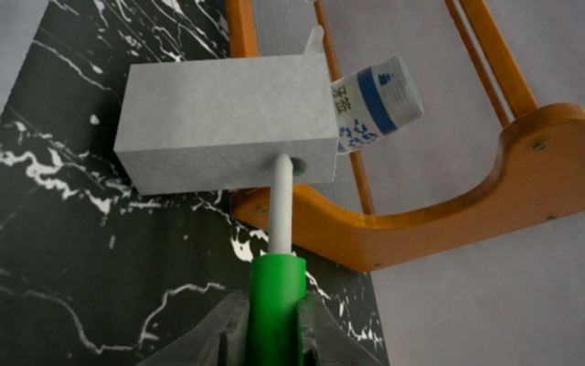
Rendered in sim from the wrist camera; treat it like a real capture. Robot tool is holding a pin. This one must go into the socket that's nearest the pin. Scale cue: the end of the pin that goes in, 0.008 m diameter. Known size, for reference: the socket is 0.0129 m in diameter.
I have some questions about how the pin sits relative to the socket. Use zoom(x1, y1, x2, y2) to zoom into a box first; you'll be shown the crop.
zoom(210, 110, 350, 250)
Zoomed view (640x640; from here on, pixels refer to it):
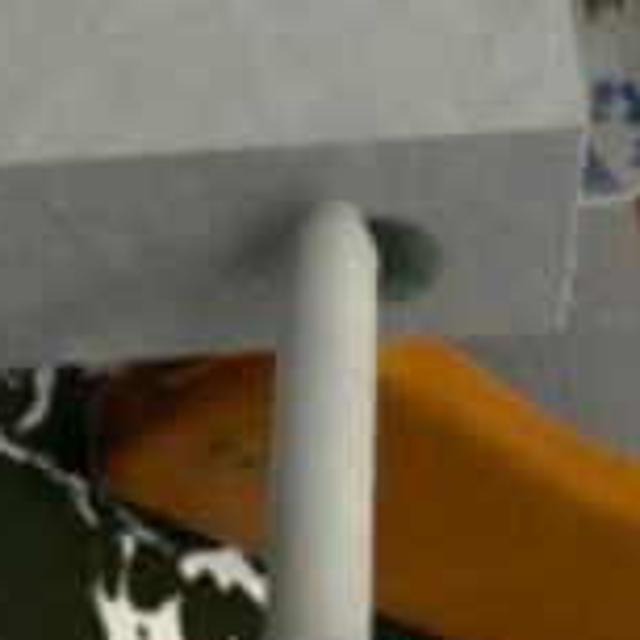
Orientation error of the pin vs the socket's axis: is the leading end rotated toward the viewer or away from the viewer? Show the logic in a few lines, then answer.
Leading end at [330, 212]
30 mm back along its center line: [319, 541]
If it were straight, that would be at [355, 526]
The difference has a component of 15.3 px away from the viewer
At about 6.17 px/mm, that's 15.3 / 6.17 = 2.5 mm
Its back end leans asin(2.5 / 30) = 5° that way, so its leading end points toward the viewer
Answer: toward
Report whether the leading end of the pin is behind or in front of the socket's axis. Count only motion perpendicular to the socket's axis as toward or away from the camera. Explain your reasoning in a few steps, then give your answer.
Leading end at [330, 212], socket at [362, 263]
Gap along the axis ≈ 0.6 mm
Pushed straight in, it lands at [330, 206]
Its miss has a component of 58.9 px toward the viewer
Scale that way ≈ 6.92 px/mm
Offset = 58.9 / 6.92 = 8.5 mm
Answer: in front
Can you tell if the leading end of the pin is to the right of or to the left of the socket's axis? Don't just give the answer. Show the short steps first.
Leading end at [330, 212], socket at [362, 263]
Gap along the axis ≈ 0.6 mm
Pushed straight in, it lands at [330, 206]
Its miss has a component of 27.6 px to the left
Scale that way ≈ 11.57 px/mm
Offset = 27.6 / 11.57 = 2.4 mm
Answer: left
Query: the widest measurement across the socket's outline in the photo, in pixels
145
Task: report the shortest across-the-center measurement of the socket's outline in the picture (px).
85
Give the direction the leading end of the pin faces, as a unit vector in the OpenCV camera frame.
[0.02, -0.88, 0.48]
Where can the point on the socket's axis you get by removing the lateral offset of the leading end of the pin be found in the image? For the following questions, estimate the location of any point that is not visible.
[363, 268]
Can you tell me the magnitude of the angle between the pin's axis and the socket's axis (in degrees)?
7
